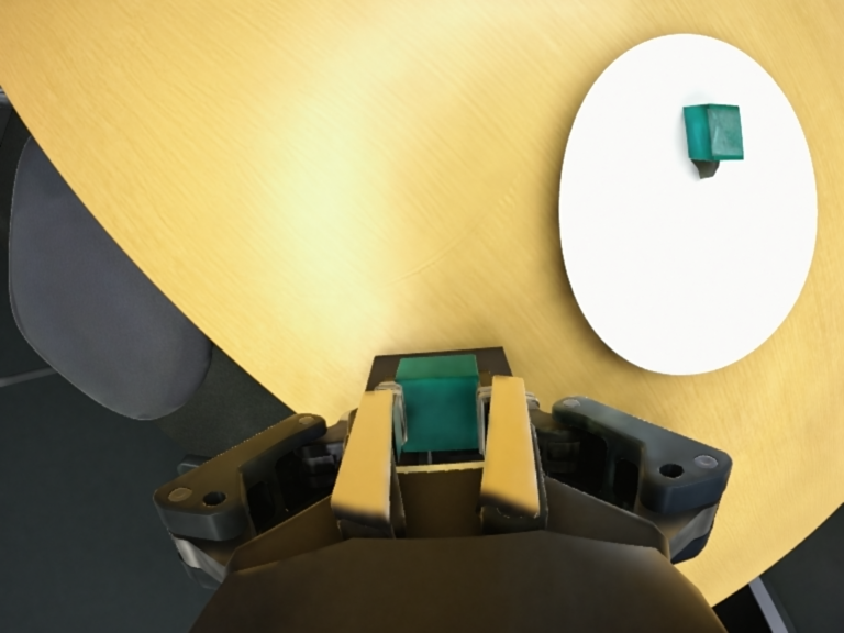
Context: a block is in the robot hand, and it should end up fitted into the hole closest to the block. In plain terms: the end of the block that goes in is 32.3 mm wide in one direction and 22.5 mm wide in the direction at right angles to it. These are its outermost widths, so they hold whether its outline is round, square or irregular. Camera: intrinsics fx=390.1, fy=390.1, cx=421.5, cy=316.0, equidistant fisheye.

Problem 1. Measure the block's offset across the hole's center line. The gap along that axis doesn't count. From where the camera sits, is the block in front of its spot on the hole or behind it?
behind
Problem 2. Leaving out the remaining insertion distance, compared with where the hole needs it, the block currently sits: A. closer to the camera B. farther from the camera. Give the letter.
B
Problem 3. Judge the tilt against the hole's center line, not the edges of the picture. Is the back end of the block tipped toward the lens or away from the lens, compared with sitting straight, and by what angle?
Away from the lens, 6.7°
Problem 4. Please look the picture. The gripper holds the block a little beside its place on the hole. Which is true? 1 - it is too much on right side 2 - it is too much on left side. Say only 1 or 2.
2
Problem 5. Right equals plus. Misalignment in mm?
-10.2 mm
